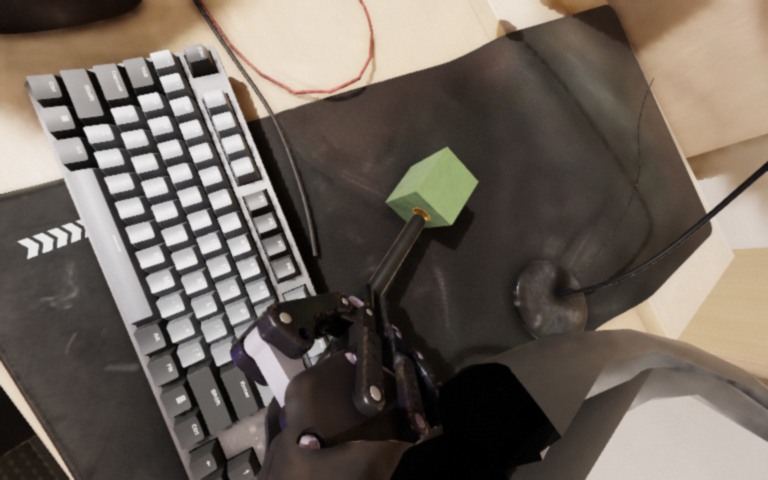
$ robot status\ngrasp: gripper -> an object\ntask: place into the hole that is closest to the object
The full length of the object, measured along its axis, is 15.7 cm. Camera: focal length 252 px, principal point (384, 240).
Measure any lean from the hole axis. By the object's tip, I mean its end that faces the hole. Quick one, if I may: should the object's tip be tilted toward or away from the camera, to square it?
Toward
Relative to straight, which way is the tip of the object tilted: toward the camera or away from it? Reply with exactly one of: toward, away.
away
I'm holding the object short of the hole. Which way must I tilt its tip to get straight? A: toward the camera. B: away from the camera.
A
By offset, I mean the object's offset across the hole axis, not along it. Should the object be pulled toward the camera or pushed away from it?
pulled
